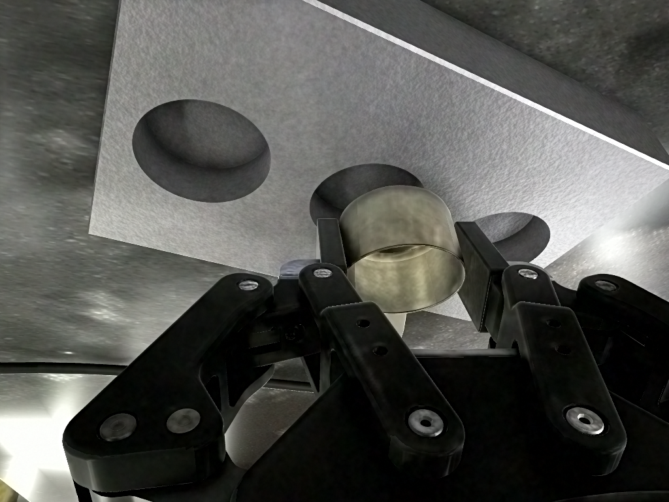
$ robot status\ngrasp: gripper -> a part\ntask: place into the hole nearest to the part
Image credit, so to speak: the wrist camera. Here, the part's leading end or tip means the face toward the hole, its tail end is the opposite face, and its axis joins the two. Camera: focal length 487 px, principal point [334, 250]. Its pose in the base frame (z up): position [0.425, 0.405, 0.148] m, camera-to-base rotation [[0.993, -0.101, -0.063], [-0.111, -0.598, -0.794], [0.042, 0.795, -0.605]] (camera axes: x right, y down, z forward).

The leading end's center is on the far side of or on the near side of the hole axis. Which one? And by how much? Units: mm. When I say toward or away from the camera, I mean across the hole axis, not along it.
4 mm to the far side
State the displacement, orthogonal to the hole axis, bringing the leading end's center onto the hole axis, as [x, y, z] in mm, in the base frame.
[-8.3, 3.4, 0.0]
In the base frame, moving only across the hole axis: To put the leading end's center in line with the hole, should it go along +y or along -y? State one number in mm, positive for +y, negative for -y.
+3
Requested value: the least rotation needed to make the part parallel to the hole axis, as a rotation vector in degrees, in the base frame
[-1, 0, 0]
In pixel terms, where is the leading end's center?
[392, 218]
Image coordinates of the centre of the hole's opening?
[368, 207]
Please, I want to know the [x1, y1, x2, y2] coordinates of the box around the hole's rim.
[309, 163, 426, 243]
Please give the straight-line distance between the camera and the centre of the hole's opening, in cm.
17.5 cm
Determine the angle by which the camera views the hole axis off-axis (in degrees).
48
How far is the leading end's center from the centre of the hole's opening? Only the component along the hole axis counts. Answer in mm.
3 mm
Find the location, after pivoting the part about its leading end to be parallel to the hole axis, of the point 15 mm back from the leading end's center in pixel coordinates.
[397, 251]
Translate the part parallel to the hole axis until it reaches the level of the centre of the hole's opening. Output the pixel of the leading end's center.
[391, 211]
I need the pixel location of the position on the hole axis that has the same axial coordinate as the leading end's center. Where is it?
[368, 214]
